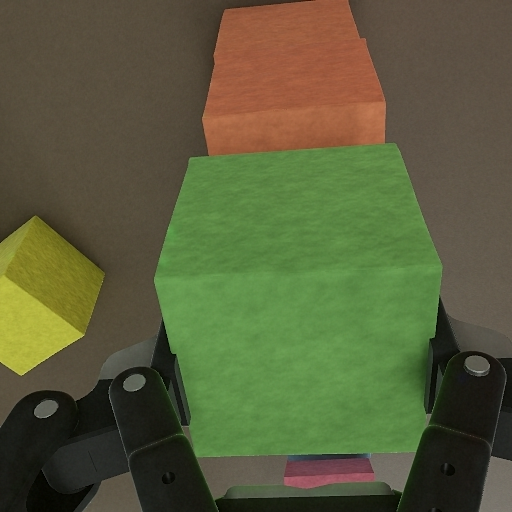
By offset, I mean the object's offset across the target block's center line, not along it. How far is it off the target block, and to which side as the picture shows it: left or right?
1.1 mm to the left
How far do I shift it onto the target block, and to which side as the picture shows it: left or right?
1.1 mm to the right
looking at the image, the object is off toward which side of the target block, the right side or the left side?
the left side
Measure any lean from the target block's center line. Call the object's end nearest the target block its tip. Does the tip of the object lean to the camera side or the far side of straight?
It leans to the far side, by 4°.
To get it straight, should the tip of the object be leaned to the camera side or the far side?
Lean it 4° to the camera side.
